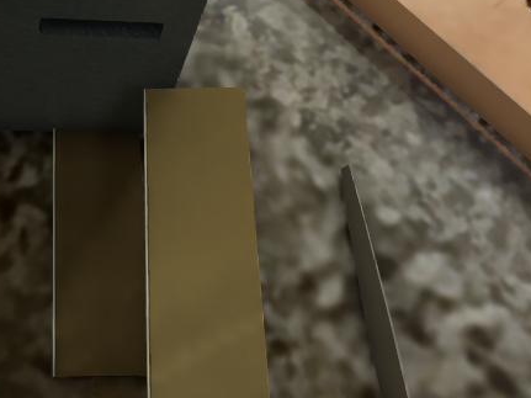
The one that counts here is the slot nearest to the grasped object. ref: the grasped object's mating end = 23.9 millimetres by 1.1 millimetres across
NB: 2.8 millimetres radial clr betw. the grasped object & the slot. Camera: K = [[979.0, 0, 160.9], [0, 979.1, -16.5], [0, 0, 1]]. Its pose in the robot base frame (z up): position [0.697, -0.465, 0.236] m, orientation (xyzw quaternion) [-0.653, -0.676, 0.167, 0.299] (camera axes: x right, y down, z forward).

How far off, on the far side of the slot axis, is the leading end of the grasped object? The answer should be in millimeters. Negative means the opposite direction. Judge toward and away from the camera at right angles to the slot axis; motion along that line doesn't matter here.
+9.5
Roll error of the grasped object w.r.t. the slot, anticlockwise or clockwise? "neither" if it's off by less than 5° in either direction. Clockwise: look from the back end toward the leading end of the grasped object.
anticlockwise
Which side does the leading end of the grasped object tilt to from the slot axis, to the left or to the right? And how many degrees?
4° right
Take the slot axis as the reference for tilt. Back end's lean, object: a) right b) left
b
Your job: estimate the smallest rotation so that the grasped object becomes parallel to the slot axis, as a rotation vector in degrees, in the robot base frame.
[0, -1, 3]
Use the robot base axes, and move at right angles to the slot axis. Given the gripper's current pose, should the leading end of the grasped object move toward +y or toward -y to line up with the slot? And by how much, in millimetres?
22.1 mm -y
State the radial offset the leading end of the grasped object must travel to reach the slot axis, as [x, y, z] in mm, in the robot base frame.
[1.2, -22.1, 4.6]
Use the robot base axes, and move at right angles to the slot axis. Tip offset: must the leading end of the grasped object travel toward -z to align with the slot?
no
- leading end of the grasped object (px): x=193, y=88
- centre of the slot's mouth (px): x=101, y=28
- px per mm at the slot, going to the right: 4.2
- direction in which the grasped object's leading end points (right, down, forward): [-0.02, -0.79, 0.61]
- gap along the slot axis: 13.1 mm
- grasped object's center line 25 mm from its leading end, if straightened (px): x=205, y=185
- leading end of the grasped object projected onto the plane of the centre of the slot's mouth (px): x=188, y=43
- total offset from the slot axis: 22.6 mm
